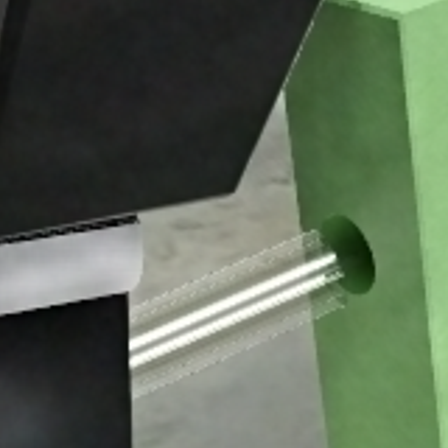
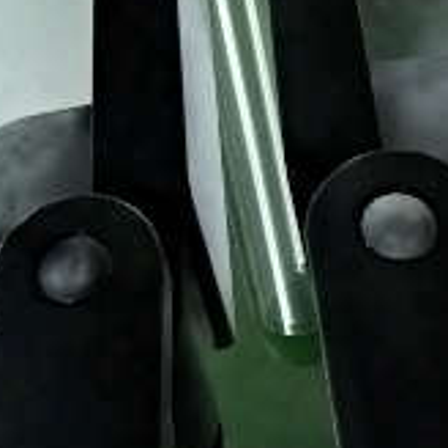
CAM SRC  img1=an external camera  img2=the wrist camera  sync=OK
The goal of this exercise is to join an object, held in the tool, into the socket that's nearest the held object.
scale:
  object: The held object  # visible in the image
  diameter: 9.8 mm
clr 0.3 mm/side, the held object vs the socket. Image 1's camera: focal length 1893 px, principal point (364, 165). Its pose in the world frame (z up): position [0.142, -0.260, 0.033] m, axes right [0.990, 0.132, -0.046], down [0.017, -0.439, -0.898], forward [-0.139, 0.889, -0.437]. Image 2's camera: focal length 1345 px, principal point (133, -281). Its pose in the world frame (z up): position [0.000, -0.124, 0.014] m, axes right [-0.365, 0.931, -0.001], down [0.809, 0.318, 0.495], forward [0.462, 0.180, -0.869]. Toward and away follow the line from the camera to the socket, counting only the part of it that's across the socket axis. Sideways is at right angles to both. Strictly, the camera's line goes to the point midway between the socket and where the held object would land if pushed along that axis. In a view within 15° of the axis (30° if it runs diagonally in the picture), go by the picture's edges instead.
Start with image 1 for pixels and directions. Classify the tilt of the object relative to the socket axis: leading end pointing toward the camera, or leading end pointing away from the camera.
Toward
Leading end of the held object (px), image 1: (330, 267)
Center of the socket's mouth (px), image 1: (347, 254)
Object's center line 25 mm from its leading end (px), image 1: (140, 349)
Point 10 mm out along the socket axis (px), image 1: (282, 283)
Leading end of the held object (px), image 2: (295, 299)
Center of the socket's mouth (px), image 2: (309, 319)
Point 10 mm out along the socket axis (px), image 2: (271, 261)
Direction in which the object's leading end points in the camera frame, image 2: [0.20, 0.92, 0.34]
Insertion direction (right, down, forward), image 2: [0.44, 0.78, 0.44]
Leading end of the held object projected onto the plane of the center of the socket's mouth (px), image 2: (306, 315)
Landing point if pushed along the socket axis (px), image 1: (348, 259)
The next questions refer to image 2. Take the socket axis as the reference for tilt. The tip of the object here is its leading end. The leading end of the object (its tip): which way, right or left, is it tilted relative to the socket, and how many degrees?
Left, 17°
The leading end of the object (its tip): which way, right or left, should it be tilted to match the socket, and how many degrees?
Right, 17°
